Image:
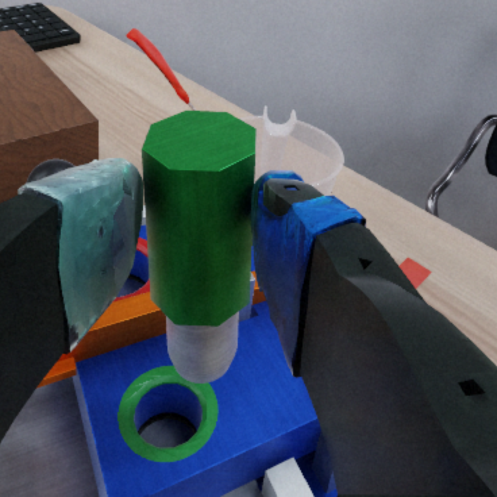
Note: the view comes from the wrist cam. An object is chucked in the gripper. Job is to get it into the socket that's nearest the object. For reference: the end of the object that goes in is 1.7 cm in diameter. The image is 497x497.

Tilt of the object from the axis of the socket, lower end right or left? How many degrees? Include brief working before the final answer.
Lower end at (202, 357)
50 mm back along its center line: (201, 192)
If it were straight, that would be at (219, 192)
The difference has a component of 18.3 px left
At about 4.77 px/mm, that's 18.3 / 4.77 = 3.8 mm
Its rear end leans asin(3.8 / 50) = 4° that way, so its lower end points right
Final answer: Right, 4°

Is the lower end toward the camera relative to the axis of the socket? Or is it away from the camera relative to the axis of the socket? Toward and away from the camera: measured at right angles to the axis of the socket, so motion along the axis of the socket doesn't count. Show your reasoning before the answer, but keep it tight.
Lower end at (202, 357), socket at (168, 410)
Gap along the axis ≈ 27.3 mm
Pushed straight in, it lands at (195, 428)
Its miss has a component of 17.1 px toward the camera
Scale that way ≈ 3.67 px/mm
Offset = 17.1 / 3.67 = 4.7 mm
Final answer: Toward
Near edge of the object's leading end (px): (201, 385)
